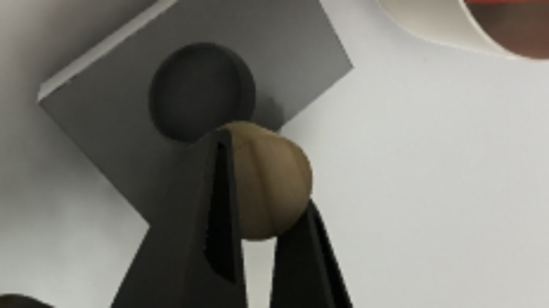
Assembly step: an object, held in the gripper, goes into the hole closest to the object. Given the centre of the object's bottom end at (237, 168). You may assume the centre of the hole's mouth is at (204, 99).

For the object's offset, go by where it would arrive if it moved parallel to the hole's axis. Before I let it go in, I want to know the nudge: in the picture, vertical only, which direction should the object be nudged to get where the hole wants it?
Up
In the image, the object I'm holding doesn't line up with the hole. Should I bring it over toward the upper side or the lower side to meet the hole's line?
upper
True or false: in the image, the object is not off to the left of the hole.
True
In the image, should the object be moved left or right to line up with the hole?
Left
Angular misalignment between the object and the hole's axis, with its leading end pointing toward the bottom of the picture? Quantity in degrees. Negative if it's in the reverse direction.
2
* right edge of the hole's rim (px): (256, 95)
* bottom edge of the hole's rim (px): (206, 152)
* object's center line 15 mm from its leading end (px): (256, 182)
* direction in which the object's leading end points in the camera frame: [-0.40, -0.20, 0.89]
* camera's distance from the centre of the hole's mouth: 13.7 cm
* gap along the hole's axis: 1 mm
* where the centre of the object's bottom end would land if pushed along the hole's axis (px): (235, 167)
